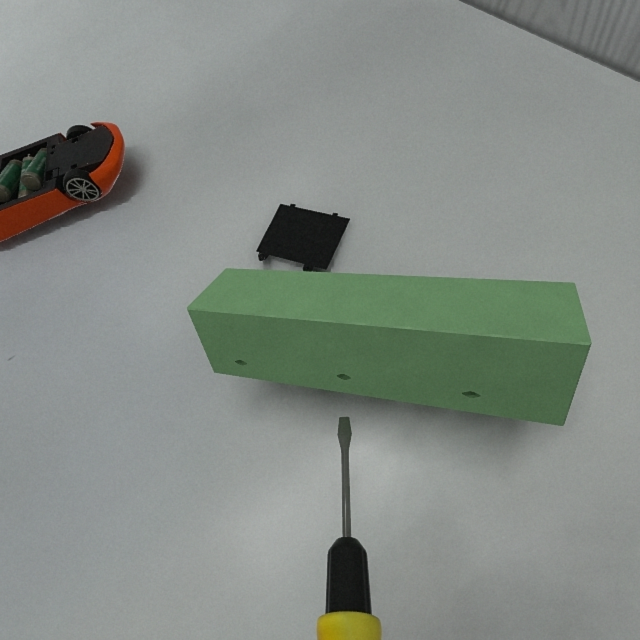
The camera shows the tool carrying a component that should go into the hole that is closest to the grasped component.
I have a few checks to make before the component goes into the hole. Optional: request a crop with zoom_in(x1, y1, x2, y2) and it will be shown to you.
zoom_in(300, 340, 440, 480)
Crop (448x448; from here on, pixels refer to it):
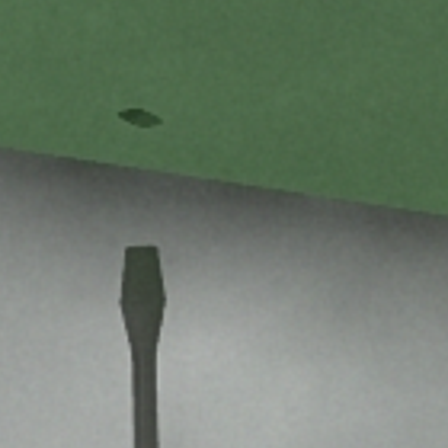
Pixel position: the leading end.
(141, 246)
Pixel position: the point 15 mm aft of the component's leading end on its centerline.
(144, 354)
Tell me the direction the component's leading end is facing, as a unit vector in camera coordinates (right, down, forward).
[0.03, -0.64, 0.77]
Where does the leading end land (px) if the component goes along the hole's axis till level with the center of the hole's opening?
(180, 139)
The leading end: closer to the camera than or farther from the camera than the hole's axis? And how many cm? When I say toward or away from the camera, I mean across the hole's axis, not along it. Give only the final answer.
0.09 cm farther
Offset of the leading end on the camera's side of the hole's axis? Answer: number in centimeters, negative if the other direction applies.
-0.09
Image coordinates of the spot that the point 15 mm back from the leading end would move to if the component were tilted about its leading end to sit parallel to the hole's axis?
(104, 347)
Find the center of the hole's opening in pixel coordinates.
(140, 118)
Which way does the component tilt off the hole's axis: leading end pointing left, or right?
Left
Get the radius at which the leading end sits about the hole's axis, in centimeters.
0.61
